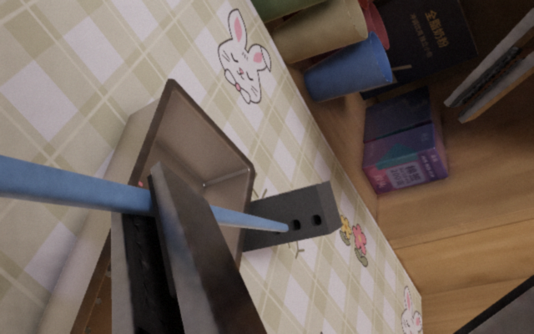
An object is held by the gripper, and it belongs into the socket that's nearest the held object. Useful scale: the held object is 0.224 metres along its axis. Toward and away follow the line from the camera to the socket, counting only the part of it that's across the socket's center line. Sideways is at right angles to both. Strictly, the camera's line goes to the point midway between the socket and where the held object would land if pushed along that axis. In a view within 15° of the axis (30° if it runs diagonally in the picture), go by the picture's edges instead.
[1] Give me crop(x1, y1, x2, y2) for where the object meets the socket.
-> crop(230, 190, 330, 290)
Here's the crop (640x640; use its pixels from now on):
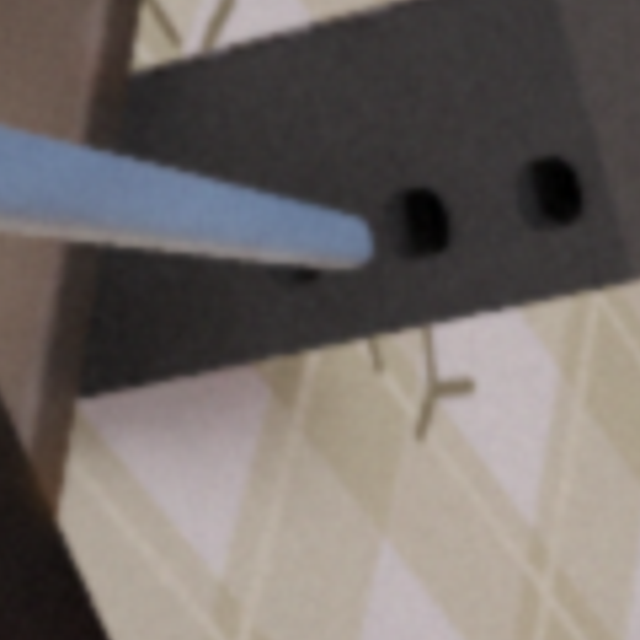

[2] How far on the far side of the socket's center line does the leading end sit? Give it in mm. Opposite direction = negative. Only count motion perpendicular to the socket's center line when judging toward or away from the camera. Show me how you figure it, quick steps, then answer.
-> Leading end at (349, 243), socket at (416, 223)
Gap along the axis ≈ 21.5 mm
Pushed straight in, it lands at (440, 198)
Its miss has a component of 32.4 px nearer to the camera
Scale that way ≈ 8.74 px/mm
Offset = 32.4 / 8.74 = 3.7 mm
Answer: -3.7

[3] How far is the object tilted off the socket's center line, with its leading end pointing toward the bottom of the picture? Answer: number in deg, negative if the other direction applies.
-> 9

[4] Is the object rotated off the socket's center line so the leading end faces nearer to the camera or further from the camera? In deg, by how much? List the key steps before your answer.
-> Leading end at (349, 243)
50 mm back along its center line: (193, 214)
If it were straight, that would be at (86, 371)
The difference has a component of 146.5 px nearer to the camera
At about 10.45 px/mm, that's 146.5 / 10.45 = 14.0 mm
Its rear end leans asin(14.0 / 50) = 16° that way, so its leading end points further from the camera
Answer: 16 degrees further
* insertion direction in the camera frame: [0.46, -0.10, 0.88]
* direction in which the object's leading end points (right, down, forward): [0.29, 0.16, 0.94]
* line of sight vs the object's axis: 15 degrees
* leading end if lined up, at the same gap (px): (324, 269)
